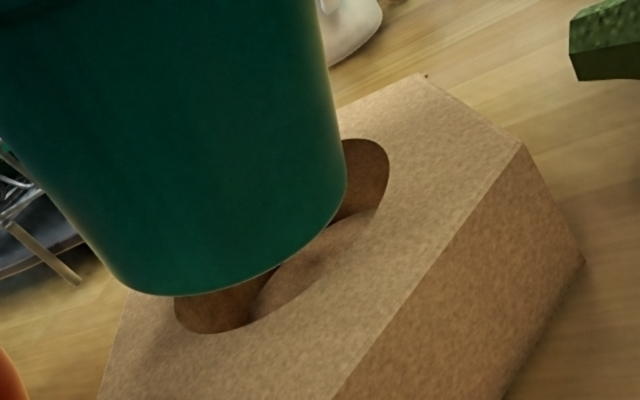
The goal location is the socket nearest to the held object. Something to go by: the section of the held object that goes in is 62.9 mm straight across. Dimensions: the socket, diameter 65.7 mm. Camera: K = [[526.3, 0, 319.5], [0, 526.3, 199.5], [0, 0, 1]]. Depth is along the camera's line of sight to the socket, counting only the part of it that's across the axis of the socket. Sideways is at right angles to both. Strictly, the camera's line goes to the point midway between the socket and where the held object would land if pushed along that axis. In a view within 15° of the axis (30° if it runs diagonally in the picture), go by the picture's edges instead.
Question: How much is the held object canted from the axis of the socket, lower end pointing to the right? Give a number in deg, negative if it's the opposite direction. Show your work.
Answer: Lower end at [231, 214]
30 mm back along its center line: [179, 101]
If it were straight, that would be at [142, 117]
The difference has a component of 38.3 px to the right
At about 4.74 px/mm, that's 38.3 / 4.74 = 8.1 mm
Its upper end leans asin(8.1 / 30) = 16° that way, so its lower end points to the left
=> -16
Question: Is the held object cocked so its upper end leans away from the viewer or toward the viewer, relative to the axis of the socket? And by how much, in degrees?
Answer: toward, 10°
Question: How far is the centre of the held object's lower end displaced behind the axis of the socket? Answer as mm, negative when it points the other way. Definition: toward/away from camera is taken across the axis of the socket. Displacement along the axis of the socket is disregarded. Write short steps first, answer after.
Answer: Lower end at [231, 214], socket at [275, 224]
Gap along the axis ≈ 10.5 mm
Pushed straight in, it lands at [257, 243]
Its miss has a component of 2.0 px toward the viewer
Scale that way ≈ 1.67 px/mm
Offset = 2.0 / 1.67 = 1.2 mm
=> -1.2
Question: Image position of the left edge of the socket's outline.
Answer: [175, 314]
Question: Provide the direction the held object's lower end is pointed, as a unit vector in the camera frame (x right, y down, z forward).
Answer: [0.27, 0.80, 0.53]
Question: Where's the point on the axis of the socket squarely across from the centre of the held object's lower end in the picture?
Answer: [250, 195]
